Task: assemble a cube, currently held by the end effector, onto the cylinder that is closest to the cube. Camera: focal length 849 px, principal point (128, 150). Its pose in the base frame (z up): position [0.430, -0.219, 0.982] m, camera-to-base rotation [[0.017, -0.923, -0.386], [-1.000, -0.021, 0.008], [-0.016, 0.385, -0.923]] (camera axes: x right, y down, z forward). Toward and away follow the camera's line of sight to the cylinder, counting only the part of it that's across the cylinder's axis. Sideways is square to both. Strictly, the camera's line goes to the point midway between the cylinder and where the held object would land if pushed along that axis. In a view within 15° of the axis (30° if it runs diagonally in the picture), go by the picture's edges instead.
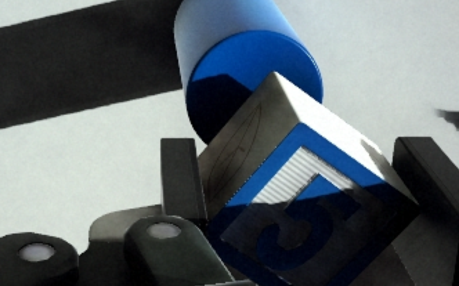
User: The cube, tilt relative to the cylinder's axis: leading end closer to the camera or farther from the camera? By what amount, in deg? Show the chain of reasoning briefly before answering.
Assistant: Leading end at (279, 160)
20 mm back along its center line: (296, 202)
If it were straight, that would be at (295, 202)
The difference has a component of 1.3 px farther from the camera
At about 4.64 px/mm, that's 1.3 / 4.64 = 0.3 mm
Its back end leans asin(0.3 / 20) = 1° that way, so its leading end points closer to the camera
Final answer: closer, 1°
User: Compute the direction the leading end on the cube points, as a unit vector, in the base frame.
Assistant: [0.01, 0.02, -1.00]
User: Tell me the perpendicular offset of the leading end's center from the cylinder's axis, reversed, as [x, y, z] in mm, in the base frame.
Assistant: [12.1, 5.6, 0.0]
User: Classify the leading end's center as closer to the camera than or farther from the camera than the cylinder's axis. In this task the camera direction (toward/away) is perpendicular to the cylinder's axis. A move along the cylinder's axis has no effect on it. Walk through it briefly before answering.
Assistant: Leading end at (279, 160), cylinder at (254, 98)
Gap along the axis ≈ 5.3 mm
Pushed straight on, it lands at (276, 151)
Its miss has a component of 56.8 px farther from the camera
Scale that way ≈ 4.27 px/mm
Offset = 56.8 / 4.27 = 13.3 mm
Final answer: farther
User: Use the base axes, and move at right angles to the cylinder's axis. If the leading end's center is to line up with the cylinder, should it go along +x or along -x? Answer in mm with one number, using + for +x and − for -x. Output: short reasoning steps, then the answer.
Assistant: Move right ≈ -0.4 mm, along [0.39, -0.92, 0.00]
Move farther from the camera ≈ -13.3 mm, along [-0.92, -0.39, 0.00]
x: -0.4 × 0.39 + -13.3 × -0.92 = 12.1 mm
Final answer: 12.1
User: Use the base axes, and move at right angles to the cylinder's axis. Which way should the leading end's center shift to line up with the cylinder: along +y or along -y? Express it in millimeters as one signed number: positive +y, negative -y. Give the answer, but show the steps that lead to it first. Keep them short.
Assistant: Move right ≈ -0.4 mm, along [0.39, -0.92, 0.00]
Move farther from the camera ≈ -13.3 mm, along [-0.92, -0.39, 0.00]
y: -0.4 × -0.92 + -13.3 × -0.39 = 5.6 mm
Final answer: 5.6
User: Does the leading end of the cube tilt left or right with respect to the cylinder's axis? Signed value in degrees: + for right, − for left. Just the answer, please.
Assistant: -1
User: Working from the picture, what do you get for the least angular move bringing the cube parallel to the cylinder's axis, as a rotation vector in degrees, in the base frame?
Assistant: [-1, 0, 0]
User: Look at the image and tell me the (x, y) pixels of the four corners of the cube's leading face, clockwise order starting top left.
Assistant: (273, 67), (378, 146), (285, 245), (182, 174)
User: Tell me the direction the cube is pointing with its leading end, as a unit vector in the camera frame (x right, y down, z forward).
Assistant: [0.00, -0.39, 0.92]
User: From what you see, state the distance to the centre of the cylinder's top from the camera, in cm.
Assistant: 18.4 cm
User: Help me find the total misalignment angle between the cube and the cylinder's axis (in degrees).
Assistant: 1°
